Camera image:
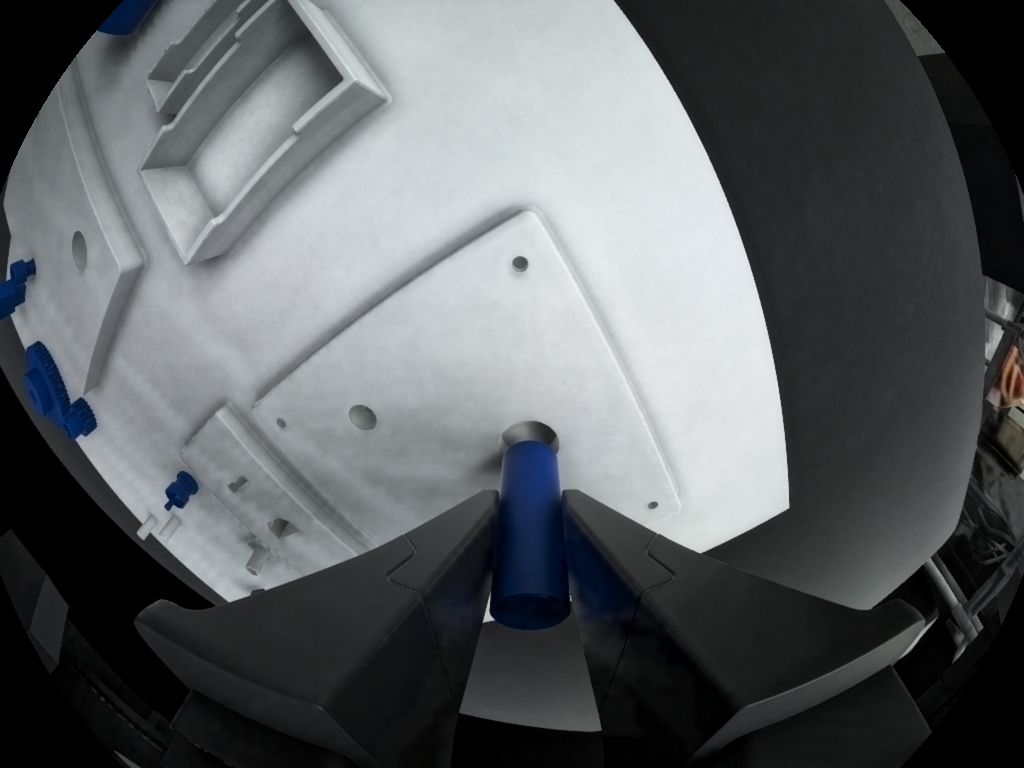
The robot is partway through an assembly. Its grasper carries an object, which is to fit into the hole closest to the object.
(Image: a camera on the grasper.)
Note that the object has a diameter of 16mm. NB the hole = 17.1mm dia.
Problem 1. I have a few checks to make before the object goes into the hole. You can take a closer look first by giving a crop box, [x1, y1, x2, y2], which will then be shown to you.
[400, 340, 710, 650]
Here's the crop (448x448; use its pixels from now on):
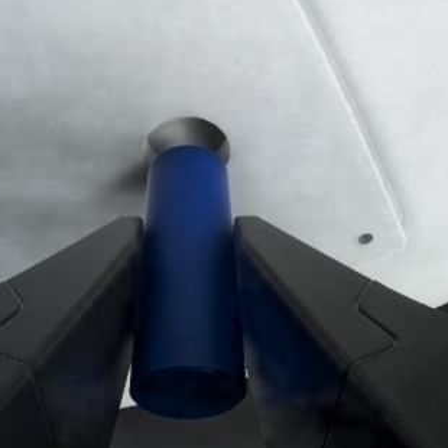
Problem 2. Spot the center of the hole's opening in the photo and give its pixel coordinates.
[186, 153]
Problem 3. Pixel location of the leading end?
[188, 175]
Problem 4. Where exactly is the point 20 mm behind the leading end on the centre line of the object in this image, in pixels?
[188, 248]
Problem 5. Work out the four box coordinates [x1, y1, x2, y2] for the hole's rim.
[143, 117, 229, 185]
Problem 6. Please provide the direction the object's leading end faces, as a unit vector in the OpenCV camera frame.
[0.03, -0.46, 0.89]
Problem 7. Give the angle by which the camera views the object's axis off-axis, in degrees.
39°
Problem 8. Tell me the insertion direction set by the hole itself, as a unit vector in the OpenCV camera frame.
[0.03, -0.47, 0.88]
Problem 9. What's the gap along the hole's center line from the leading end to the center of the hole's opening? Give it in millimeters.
1.8 mm
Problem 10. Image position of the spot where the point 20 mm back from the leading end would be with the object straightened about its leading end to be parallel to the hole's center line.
[189, 249]
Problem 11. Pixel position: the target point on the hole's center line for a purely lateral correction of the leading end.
[186, 158]
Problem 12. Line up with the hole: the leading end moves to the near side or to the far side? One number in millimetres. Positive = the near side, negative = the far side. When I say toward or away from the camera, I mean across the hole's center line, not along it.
+4.3
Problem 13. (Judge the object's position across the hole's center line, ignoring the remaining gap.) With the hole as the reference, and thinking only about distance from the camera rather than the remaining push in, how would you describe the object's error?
Further from the camera than the target
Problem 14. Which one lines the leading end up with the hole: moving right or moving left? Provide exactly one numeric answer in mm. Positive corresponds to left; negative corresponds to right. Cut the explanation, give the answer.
+0.3
